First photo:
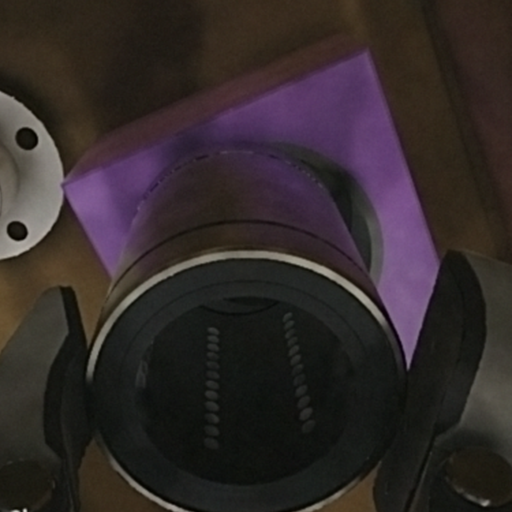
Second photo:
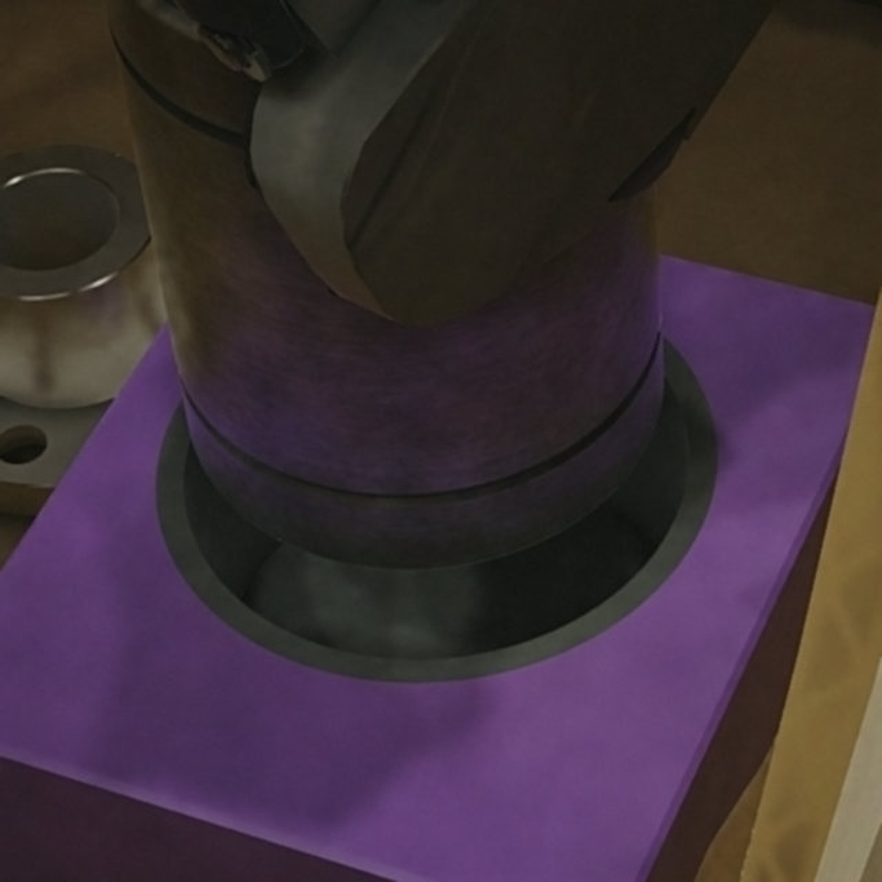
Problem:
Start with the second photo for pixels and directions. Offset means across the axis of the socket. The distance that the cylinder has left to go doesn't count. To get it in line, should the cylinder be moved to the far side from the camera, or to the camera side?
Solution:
To the camera side, 8 mm.
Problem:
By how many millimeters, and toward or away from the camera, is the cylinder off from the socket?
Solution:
8 mm away from the camera.
